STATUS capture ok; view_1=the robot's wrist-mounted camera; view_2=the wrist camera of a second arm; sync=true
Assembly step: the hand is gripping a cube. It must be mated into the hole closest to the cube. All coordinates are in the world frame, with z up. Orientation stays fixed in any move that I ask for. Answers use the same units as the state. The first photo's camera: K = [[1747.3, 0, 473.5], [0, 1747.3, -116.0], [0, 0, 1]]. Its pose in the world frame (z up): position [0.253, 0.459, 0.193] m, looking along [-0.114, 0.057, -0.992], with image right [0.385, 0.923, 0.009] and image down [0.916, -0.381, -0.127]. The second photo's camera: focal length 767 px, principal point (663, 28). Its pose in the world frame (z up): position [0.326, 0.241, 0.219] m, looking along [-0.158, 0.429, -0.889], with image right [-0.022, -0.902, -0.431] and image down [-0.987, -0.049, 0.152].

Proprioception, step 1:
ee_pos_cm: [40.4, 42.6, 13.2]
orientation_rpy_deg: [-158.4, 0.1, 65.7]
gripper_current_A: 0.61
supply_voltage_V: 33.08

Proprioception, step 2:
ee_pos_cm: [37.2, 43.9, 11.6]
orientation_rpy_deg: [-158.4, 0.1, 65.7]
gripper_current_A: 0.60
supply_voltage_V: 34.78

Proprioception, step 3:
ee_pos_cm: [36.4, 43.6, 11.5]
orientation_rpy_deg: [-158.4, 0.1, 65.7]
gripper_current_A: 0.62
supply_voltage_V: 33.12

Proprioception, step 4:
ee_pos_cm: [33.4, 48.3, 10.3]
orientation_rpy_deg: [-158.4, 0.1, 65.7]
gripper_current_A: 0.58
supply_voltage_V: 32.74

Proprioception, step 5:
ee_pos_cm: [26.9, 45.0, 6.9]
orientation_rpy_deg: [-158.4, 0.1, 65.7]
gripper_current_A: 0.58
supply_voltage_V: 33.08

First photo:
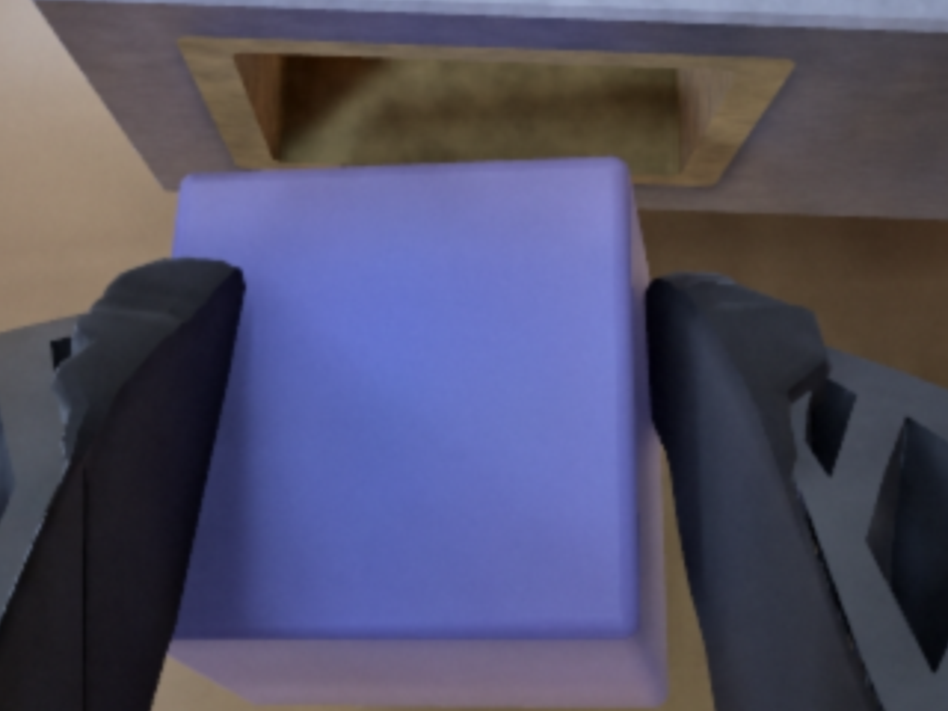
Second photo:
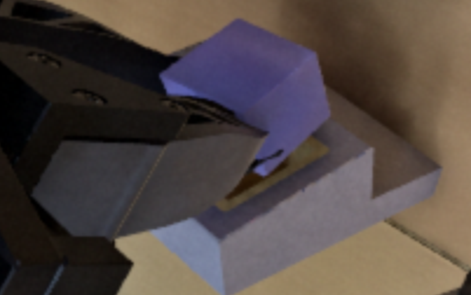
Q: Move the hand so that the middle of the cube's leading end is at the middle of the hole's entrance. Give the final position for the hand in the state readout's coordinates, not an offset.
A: [26.3, 45.6, 7.2]
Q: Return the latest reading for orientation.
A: [-158.4, 0.1, 65.7]
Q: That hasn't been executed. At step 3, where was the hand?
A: [36.4, 43.6, 11.5]
